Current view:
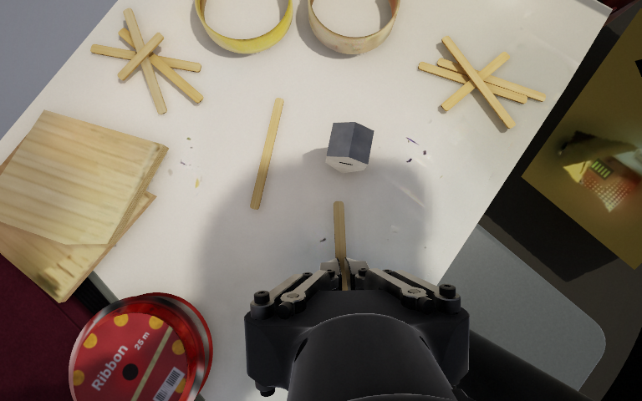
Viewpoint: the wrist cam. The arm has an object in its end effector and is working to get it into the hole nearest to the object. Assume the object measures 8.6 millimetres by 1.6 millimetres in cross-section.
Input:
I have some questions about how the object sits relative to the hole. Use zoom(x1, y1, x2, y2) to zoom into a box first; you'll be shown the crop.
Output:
zoom(280, 140, 380, 240)
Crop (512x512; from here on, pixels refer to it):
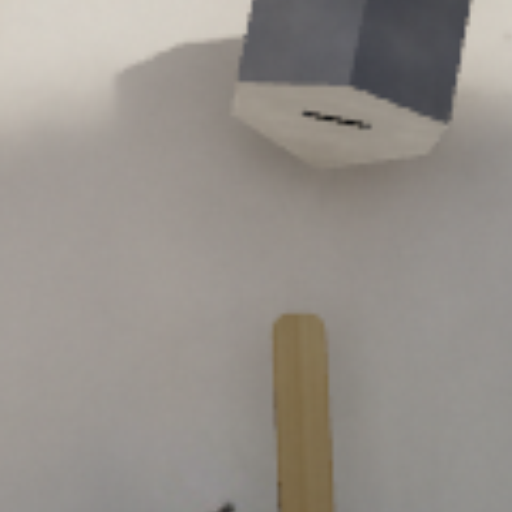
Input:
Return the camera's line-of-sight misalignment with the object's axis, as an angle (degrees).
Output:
81 degrees
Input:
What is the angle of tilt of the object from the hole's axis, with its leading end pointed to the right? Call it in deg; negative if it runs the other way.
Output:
-13
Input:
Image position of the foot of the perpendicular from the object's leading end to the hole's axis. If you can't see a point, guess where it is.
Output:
[298, 316]
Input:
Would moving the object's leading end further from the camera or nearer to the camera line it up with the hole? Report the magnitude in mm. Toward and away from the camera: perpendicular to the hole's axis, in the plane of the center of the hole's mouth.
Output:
Hard to tell from this view: somewhere between 5.0 mm nearer and 6.0 mm further. A closer look or another angle would help.
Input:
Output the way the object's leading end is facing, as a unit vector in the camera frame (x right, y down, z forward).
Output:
[-0.04, -0.99, 0.17]
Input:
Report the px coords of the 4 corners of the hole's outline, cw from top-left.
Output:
[309, 112], [364, 123], [362, 127], [308, 116]
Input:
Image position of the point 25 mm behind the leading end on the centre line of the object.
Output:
[304, 471]
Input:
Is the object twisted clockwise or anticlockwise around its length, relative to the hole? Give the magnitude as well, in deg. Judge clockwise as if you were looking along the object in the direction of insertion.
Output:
Unclear from this view: probably between 16 degrees clockwise and 21 degrees anticlockwise. A closer look or another angle would help.
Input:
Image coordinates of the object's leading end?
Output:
[297, 313]
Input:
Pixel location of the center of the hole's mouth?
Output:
[336, 119]
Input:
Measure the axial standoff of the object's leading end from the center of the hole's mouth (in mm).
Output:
33.2 mm
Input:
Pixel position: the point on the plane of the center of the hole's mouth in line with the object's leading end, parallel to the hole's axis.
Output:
[335, 115]
